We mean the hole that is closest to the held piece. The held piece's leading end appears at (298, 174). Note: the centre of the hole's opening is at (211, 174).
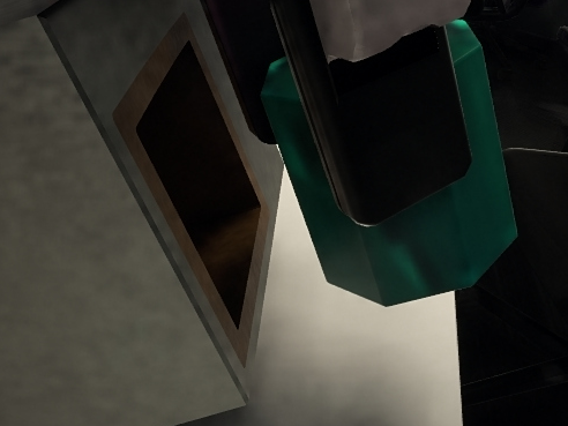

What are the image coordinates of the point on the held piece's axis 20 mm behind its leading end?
(401, 147)
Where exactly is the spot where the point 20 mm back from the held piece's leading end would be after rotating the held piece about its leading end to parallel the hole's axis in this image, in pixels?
(400, 145)
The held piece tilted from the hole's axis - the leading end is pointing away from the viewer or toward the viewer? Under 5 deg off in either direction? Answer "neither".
neither
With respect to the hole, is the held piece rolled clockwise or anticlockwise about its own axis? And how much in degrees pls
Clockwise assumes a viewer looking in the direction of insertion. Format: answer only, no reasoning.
2.7 deg clockwise
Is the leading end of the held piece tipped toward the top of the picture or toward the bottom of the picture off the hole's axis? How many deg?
1.3 deg up
